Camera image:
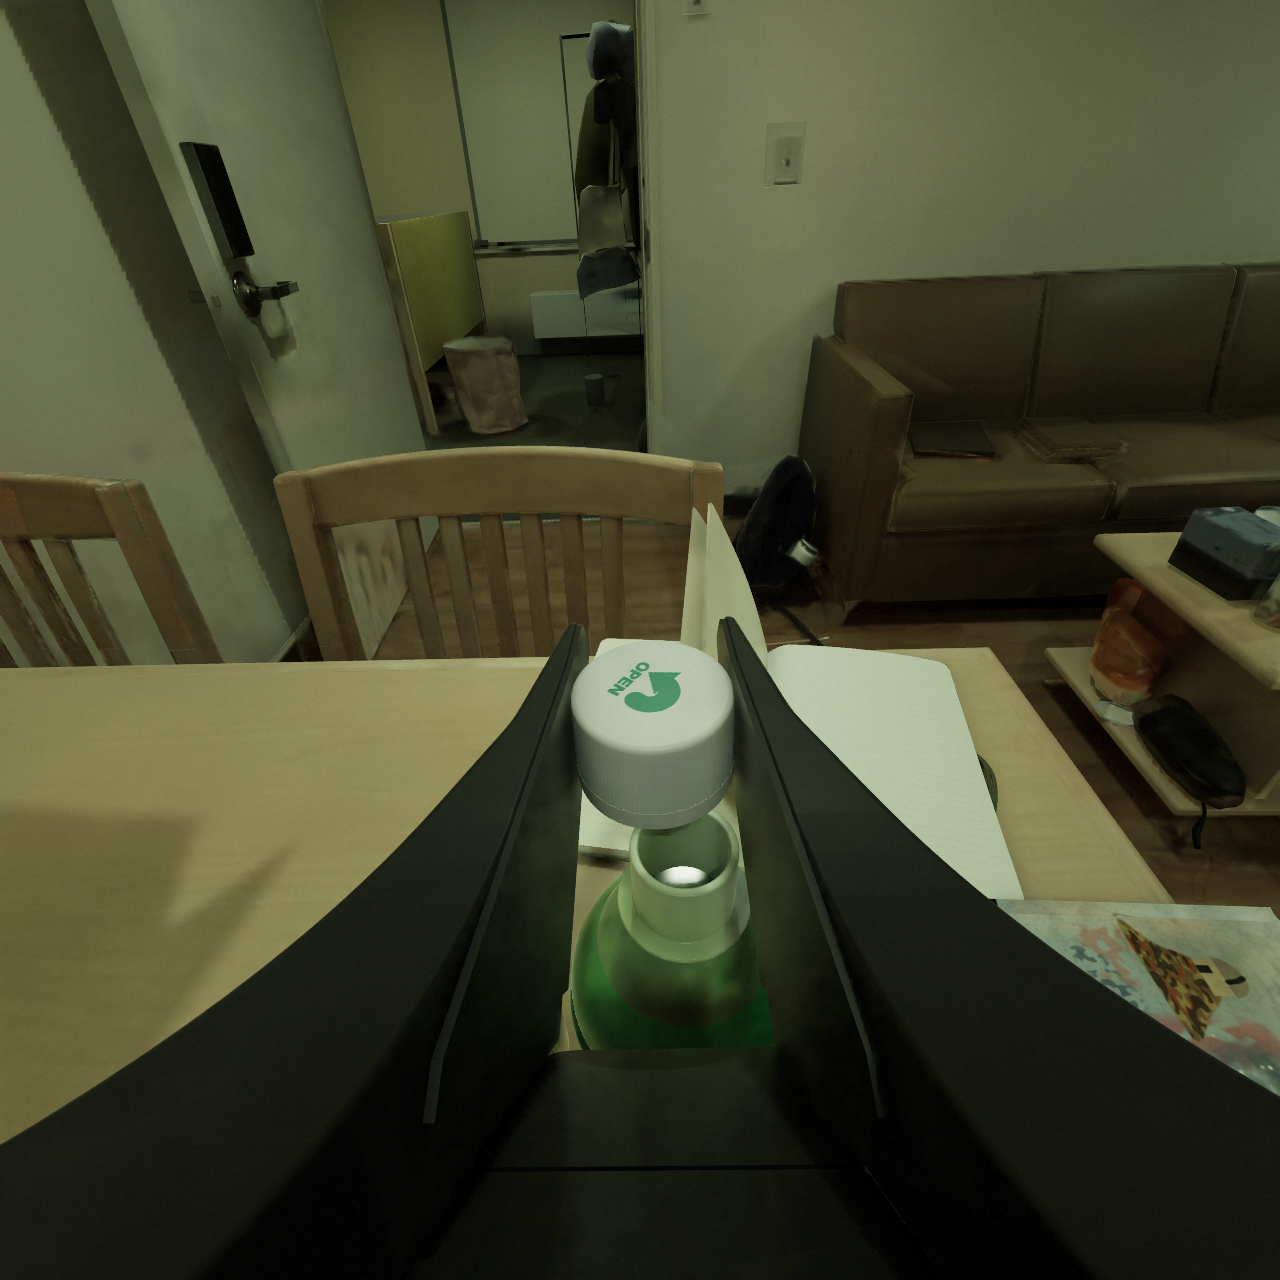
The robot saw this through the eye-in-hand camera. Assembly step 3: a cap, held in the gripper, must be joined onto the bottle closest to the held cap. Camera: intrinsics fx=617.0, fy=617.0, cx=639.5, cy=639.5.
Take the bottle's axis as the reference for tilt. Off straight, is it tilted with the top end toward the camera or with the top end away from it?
Top toward

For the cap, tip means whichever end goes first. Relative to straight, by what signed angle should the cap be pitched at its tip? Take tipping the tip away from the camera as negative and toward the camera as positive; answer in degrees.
+2°

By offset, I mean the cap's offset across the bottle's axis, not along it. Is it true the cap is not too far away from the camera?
Yes

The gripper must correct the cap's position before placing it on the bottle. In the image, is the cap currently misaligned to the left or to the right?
To the left

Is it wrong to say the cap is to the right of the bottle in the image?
Yes
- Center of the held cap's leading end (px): (655, 764)
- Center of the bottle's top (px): (683, 845)
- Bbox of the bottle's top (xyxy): [628, 800, 739, 896]
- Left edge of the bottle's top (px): (628, 845)
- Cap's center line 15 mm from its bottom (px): (652, 710)
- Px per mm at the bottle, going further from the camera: 3.8
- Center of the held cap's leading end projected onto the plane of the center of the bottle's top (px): (659, 849)
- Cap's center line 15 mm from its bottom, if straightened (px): (653, 708)
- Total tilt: 2°
